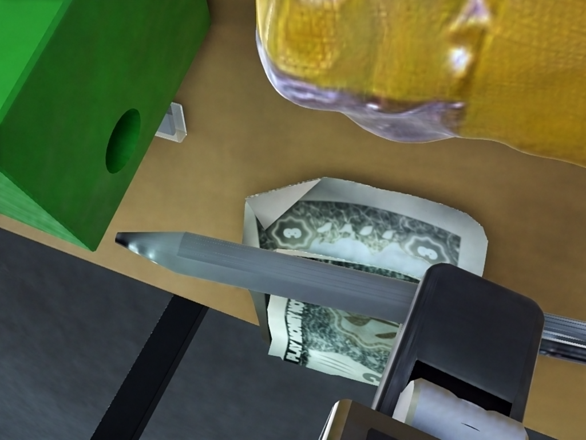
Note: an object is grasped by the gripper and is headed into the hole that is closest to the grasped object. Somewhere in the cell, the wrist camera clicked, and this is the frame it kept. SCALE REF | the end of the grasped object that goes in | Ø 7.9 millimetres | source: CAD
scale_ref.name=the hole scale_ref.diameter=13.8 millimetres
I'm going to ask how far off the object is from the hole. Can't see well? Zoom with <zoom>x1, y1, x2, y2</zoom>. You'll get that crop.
<zoom>0, 50, 340, 390</zoom>
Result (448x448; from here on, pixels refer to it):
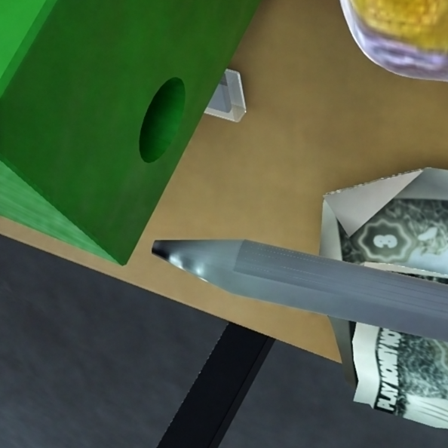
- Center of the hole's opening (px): [163, 120]
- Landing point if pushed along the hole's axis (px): [90, 221]
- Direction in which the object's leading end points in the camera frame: [-0.98, -0.21, 0.00]
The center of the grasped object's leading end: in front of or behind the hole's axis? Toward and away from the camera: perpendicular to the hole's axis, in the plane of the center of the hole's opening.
In front
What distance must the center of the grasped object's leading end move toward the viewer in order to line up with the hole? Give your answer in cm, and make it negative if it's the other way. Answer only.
-1.02
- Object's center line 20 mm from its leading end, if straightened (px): [286, 301]
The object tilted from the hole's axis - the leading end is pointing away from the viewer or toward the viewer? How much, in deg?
6° toward
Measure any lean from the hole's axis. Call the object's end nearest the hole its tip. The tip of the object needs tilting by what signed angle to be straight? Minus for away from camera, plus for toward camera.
-6°
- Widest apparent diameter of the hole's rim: 91 px
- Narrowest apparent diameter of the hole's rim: 36 px
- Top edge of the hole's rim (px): [180, 78]
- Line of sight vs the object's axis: 76°
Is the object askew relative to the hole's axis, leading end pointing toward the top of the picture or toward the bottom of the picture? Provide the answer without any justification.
Down
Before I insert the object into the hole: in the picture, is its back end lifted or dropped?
Lifted
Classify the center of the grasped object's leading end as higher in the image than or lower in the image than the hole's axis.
Lower
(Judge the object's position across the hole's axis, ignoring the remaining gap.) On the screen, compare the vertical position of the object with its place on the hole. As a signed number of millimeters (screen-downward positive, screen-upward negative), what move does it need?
-17.3 mm
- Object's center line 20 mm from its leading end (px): [296, 278]
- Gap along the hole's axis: 0.98 cm
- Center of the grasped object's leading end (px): [153, 247]
